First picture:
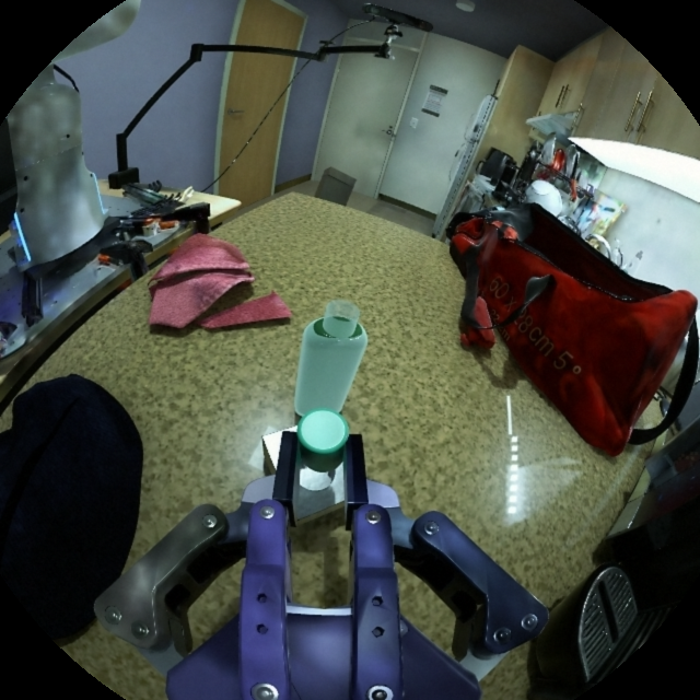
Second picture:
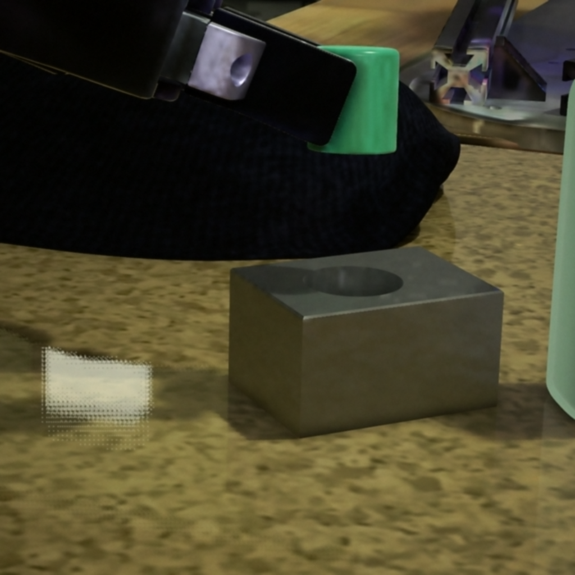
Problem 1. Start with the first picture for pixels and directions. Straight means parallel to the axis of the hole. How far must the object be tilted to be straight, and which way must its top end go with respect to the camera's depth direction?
2 degrees, top end away from the camera
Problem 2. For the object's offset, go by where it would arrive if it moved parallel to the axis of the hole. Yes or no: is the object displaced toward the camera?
Yes
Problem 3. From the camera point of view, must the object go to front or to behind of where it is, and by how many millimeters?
To behind, 1.5 mm
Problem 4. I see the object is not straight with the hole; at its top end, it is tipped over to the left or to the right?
It is tipped to the left.
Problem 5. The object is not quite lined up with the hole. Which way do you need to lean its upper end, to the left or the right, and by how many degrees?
To the right, 8°
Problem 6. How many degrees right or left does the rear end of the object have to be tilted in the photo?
8° right.
